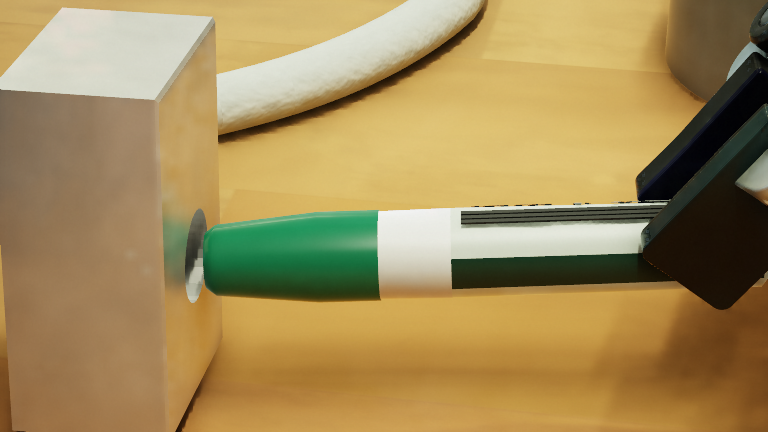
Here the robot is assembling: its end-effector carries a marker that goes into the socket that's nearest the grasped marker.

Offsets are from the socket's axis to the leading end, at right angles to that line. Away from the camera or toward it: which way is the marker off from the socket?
away
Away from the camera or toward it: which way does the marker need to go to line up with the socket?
toward
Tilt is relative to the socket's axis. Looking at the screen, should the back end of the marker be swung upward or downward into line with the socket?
downward
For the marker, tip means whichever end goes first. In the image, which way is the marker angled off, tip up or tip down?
Tip down
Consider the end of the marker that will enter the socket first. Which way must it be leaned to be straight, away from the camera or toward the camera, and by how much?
Away from the camera, 5.7°
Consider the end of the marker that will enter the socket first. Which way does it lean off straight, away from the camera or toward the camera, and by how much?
Toward the camera, 5.7°
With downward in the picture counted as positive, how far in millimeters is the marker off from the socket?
+0.8 mm
